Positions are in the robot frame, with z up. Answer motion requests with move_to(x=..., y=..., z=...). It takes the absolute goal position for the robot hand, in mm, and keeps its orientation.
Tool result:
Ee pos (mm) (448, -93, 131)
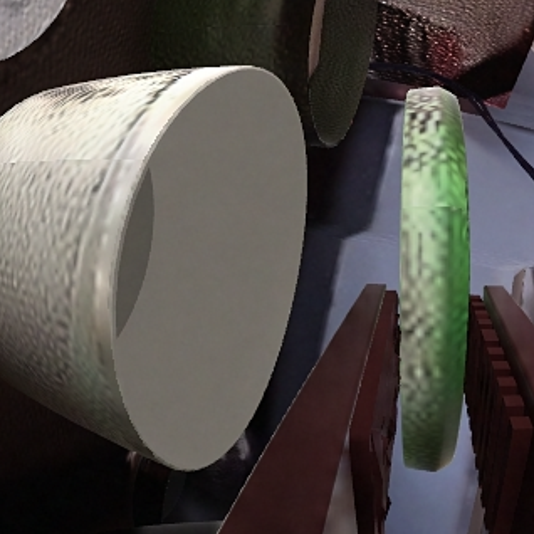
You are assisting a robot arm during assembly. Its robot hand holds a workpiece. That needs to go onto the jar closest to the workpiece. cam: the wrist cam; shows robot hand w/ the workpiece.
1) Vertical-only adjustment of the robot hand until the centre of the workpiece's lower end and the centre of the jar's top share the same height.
move_to(x=448, y=-93, z=86)
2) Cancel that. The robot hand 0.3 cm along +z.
move_to(x=448, y=-93, z=134)
